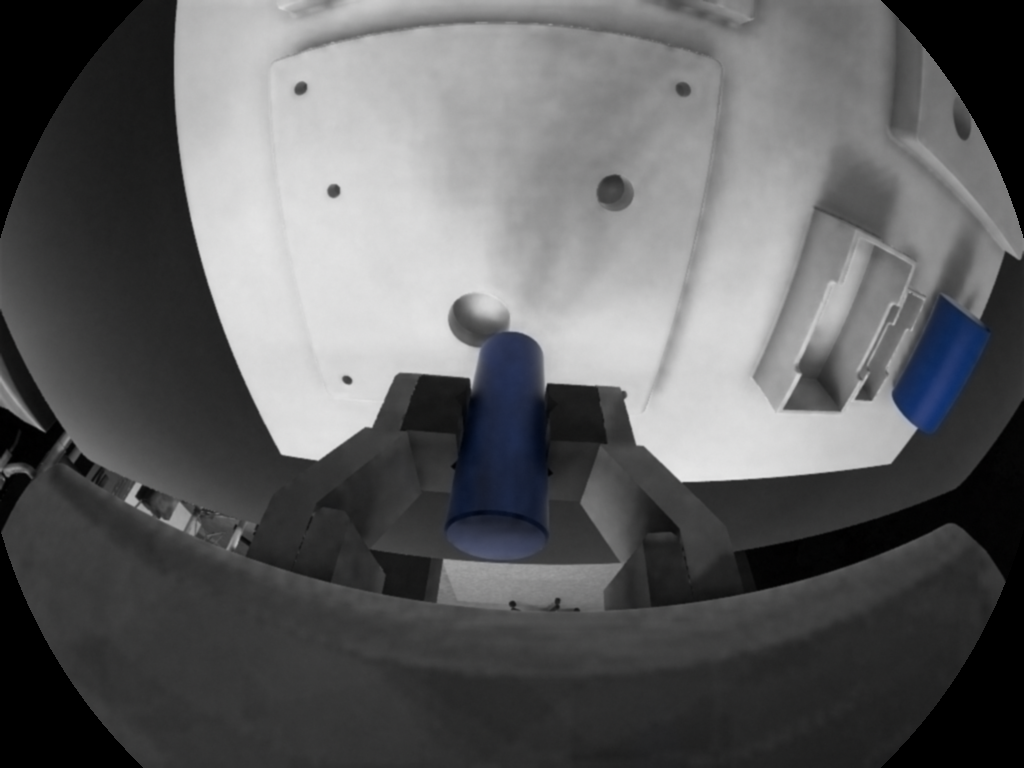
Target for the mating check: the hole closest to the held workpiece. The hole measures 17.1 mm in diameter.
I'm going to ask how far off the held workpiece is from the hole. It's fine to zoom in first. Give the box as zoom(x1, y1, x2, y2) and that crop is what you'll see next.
zoom(250, 50, 660, 460)
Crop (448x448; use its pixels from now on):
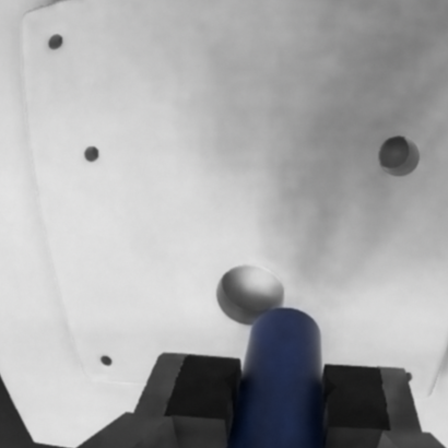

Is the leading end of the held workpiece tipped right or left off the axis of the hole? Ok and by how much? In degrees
1° right
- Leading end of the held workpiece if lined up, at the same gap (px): x=244, y=323
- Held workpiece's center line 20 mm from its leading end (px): x=280, y=397

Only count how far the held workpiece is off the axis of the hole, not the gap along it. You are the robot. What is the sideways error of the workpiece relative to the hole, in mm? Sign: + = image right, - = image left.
+10 mm

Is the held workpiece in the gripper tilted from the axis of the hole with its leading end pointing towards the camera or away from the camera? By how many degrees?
0°
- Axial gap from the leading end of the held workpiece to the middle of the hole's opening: 13 mm
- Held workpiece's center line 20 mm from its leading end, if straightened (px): x=281, y=397
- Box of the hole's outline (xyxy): [216, 265, 284, 324]
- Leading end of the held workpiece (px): x=285, y=337
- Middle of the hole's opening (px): x=250, y=296

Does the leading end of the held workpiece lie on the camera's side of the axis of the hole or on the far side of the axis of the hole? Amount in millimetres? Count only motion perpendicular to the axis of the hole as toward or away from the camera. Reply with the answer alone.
2 mm to the far side

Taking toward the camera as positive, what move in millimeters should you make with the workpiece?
2 mm
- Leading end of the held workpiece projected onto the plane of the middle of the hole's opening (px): x=287, y=308
